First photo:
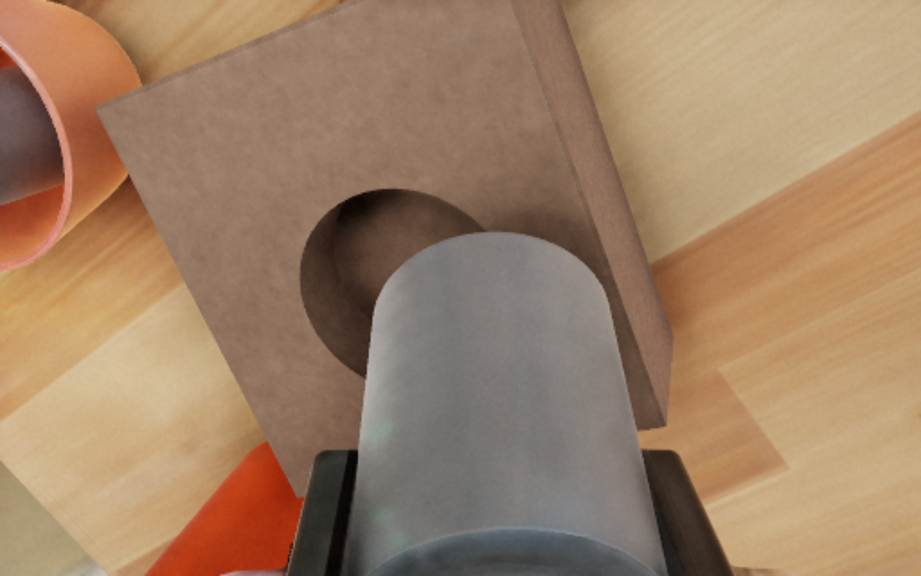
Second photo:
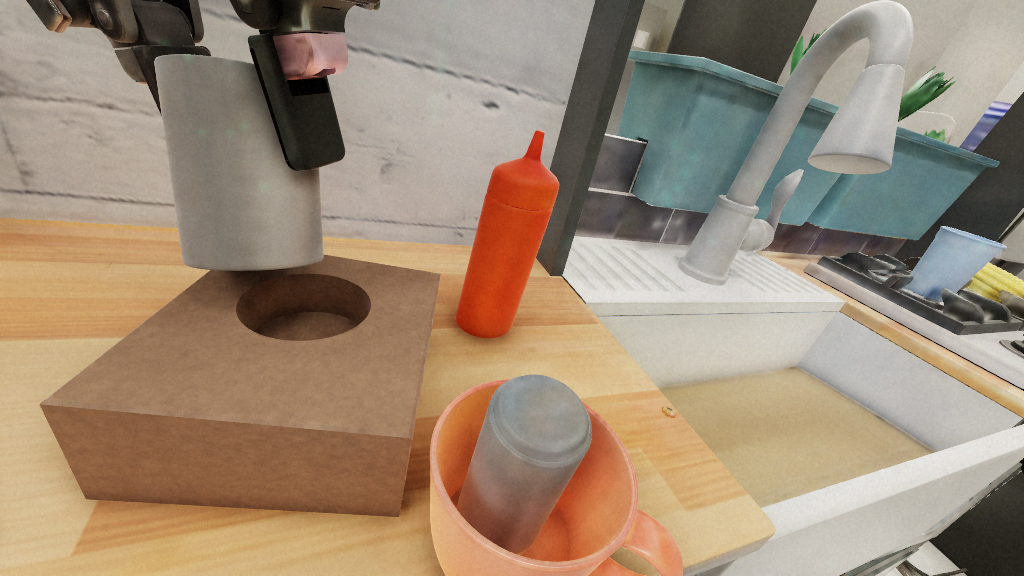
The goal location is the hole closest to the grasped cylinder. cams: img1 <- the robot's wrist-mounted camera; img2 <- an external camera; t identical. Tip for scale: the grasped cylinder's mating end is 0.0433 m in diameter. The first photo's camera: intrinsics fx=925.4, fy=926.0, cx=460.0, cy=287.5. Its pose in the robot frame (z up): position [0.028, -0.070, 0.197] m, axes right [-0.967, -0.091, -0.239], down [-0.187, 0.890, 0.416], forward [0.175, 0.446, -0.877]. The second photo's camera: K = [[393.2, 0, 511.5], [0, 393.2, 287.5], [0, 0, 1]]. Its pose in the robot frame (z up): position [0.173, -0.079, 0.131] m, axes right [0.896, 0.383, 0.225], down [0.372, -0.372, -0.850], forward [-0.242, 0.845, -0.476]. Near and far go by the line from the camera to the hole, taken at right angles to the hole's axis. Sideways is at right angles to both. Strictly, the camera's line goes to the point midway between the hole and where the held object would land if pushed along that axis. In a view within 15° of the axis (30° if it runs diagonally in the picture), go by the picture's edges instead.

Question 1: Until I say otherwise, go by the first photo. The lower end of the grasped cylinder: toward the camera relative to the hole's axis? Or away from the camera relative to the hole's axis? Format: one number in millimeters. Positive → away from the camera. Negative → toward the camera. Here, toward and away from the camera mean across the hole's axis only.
-10.3

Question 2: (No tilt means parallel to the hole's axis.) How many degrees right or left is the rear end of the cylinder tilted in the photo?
18.2° right.

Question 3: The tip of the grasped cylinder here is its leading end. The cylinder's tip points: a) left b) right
a

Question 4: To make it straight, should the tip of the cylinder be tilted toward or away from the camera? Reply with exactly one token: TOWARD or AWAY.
AWAY
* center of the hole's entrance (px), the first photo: (405, 296)
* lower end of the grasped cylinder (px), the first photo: (491, 327)
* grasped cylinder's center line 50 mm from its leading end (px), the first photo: (503, 559)
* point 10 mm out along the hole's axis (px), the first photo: (389, 318)
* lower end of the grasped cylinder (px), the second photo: (258, 260)
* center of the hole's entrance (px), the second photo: (308, 303)
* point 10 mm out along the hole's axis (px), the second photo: (307, 280)
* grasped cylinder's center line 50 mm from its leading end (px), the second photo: (245, 114)
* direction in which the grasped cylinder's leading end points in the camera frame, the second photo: [-0.05, 0.97, 0.23]
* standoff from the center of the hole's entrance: 11.6 mm
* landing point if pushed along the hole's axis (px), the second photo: (261, 286)
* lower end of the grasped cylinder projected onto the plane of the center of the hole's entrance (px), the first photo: (504, 300)
